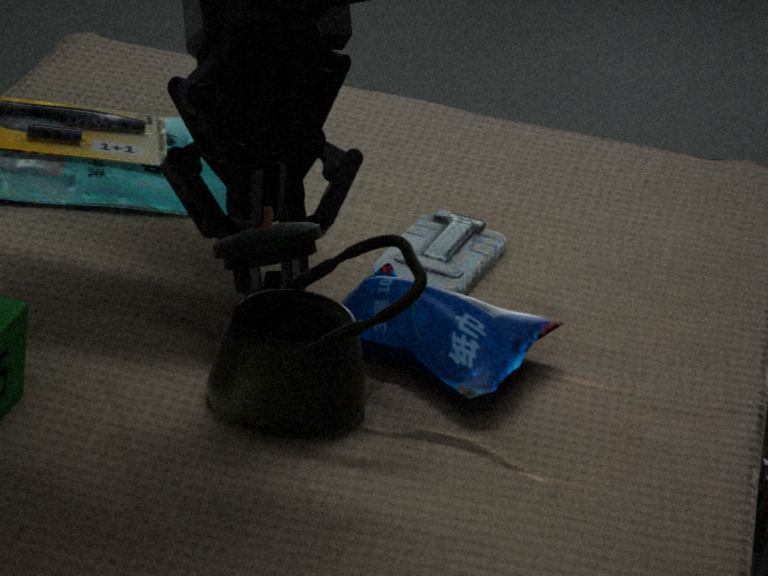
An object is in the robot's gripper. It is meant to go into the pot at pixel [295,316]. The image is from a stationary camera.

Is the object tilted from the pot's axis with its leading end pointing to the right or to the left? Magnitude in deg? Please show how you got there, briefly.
Leading end at (270, 260)
20 mm back along its center line: (264, 227)
If it were straight, that would be at (274, 230)
The difference has a component of 10.2 px to the left
At about 1.68 px/mm, that's 10.2 / 1.68 = 6.1 mm
Its back end leans asin(6.1 / 20) = 18° that way, so its leading end points to the right
Answer: 18 deg right
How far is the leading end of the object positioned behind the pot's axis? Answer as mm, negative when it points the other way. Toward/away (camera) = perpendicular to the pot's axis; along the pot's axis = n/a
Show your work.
Leading end at (270, 260), pot at (295, 316)
Gap along the axis ≈ 43.2 mm
Pushed straight in, it lands at (263, 323)
Its miss has a component of 11.2 px toward the viewer
Scale that way ≈ 0.76 px/mm
Offset = 11.2 / 0.76 = 14.7 mm
Answer: -14.7
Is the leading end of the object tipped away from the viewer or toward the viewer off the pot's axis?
Toward
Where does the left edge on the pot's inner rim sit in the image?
(238, 309)
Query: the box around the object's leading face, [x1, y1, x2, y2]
[224, 249, 317, 270]
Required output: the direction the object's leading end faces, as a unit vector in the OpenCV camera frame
[0.19, 0.97, 0.12]
